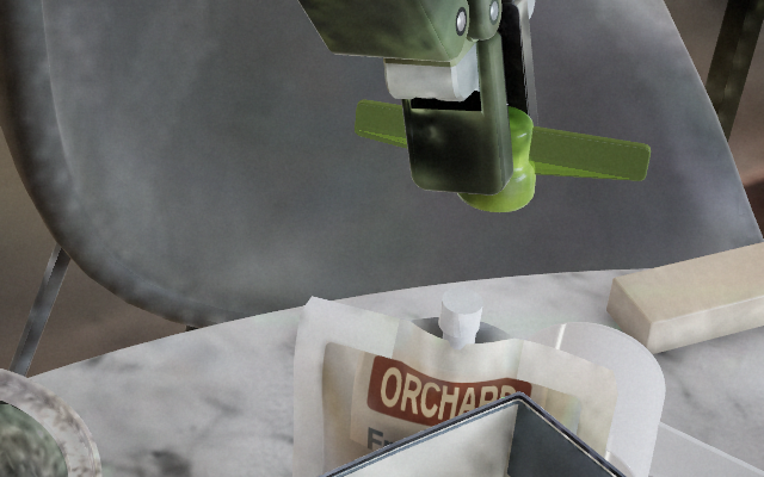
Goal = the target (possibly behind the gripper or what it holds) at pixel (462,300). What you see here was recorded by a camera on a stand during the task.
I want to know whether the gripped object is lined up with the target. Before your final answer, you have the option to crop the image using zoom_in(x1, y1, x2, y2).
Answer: zoom_in(370, 120, 600, 350)
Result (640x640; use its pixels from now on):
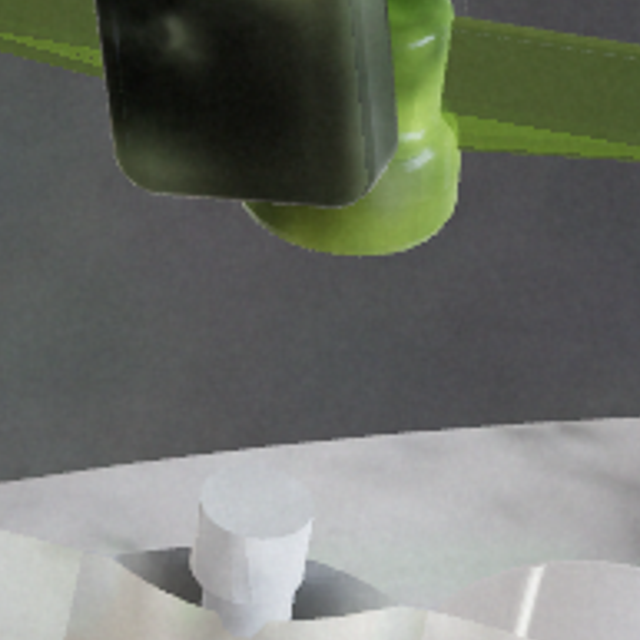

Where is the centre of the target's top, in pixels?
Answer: (257, 501)

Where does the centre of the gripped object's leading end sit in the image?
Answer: (340, 210)

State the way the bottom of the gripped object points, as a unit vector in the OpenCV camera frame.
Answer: [-0.09, 0.81, 0.57]

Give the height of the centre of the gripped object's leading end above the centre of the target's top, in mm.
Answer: 33.8 mm

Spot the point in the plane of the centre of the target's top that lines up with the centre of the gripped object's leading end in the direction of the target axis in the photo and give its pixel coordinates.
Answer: (288, 526)

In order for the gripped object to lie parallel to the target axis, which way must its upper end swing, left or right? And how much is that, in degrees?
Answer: Right, 1°

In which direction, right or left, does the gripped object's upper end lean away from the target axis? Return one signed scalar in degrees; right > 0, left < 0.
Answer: -1

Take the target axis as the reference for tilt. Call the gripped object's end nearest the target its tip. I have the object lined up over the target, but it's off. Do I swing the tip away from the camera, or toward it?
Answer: Away from the camera.

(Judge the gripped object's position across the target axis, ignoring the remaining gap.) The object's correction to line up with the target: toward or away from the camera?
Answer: Away

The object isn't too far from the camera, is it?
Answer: No, it isn't.

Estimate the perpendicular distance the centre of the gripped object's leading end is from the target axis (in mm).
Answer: 3.9 mm
